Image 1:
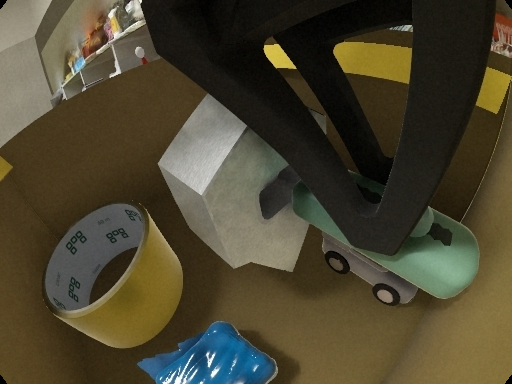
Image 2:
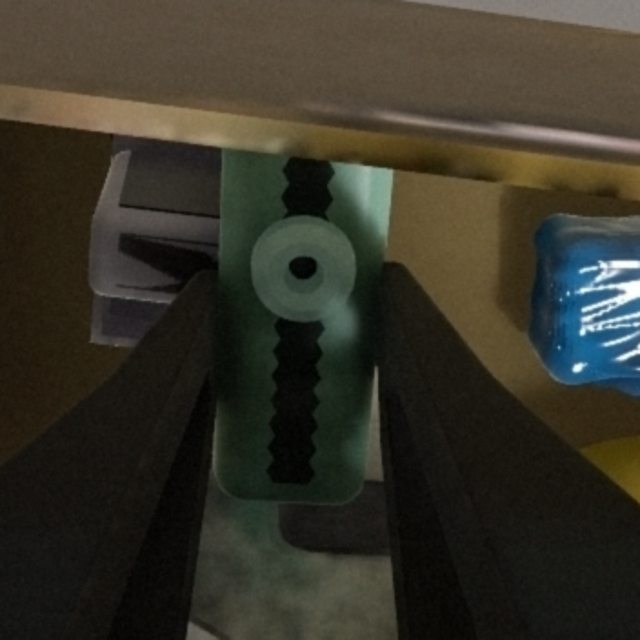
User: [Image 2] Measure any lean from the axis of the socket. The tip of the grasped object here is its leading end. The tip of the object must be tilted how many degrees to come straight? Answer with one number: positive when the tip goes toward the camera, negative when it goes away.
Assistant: -4°
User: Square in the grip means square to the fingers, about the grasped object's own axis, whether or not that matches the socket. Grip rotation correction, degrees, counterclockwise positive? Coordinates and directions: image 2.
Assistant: -2°
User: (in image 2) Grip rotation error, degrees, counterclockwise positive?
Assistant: +2°
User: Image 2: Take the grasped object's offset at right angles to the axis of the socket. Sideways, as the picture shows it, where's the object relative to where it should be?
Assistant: Too far left
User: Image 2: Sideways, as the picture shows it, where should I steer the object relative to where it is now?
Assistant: Further right
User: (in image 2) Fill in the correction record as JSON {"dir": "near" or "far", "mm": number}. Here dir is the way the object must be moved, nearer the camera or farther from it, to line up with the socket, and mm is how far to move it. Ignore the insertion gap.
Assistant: {"dir": "near", "mm": 4.1}
